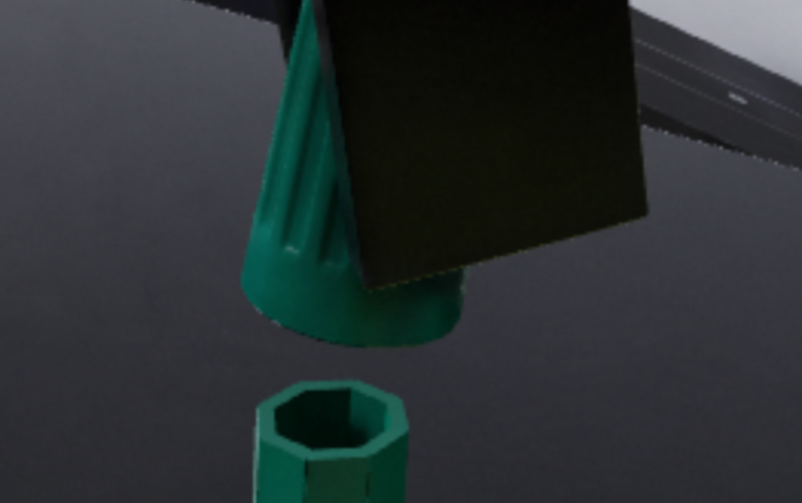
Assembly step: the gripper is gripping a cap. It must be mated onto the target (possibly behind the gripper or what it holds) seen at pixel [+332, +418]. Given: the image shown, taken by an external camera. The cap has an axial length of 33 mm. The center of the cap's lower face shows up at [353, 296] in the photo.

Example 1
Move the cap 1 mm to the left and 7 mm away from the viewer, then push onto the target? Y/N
No. Swing the cap's top 8° to the left, pivoting on its leading end. Then make that move, and guide it straight on.
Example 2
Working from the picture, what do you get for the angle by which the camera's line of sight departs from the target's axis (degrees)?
60°
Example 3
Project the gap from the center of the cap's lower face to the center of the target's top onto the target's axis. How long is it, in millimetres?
14 mm
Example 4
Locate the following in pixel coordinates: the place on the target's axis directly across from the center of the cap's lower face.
[339, 259]
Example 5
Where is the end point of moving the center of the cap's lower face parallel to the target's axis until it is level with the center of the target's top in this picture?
[345, 461]
